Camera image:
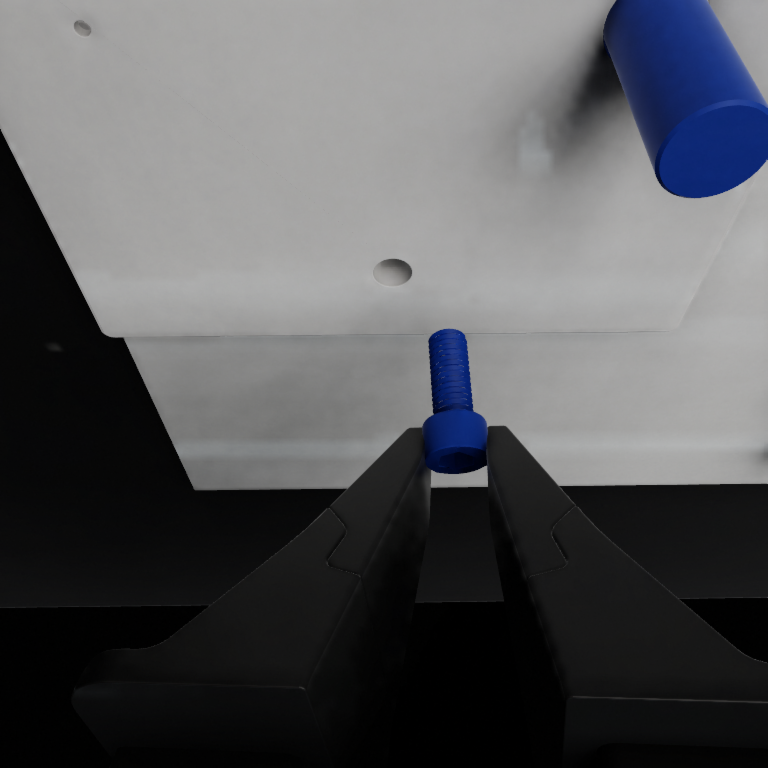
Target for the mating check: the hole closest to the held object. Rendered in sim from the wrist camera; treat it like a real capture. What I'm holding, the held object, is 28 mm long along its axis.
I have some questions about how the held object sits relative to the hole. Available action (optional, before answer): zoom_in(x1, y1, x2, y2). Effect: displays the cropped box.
zoom_in(270, 190, 610, 530)
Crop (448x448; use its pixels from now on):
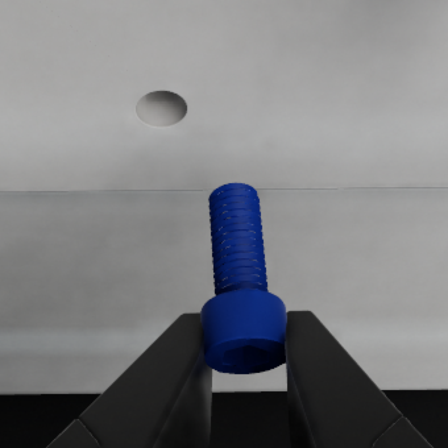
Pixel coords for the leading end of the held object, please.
(233, 197)
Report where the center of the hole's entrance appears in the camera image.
(161, 109)
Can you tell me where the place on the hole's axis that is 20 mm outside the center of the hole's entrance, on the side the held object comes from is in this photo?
(163, 196)
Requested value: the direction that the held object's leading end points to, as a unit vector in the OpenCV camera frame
[-0.02, -0.85, 0.52]
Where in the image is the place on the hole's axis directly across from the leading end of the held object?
(164, 213)
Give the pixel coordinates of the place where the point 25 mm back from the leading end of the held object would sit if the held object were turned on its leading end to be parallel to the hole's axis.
(245, 331)
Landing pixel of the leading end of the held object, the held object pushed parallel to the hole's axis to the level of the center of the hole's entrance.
(224, 93)
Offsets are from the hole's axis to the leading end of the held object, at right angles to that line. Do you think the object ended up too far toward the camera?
Yes
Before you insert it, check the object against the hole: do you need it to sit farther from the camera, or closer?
Farther
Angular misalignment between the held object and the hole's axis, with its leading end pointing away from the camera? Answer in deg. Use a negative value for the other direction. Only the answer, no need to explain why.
-4
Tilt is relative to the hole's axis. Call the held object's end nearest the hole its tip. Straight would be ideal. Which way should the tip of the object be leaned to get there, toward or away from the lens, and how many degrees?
Away from the lens, 4°
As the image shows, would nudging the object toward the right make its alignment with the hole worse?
Yes
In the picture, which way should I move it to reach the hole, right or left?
left
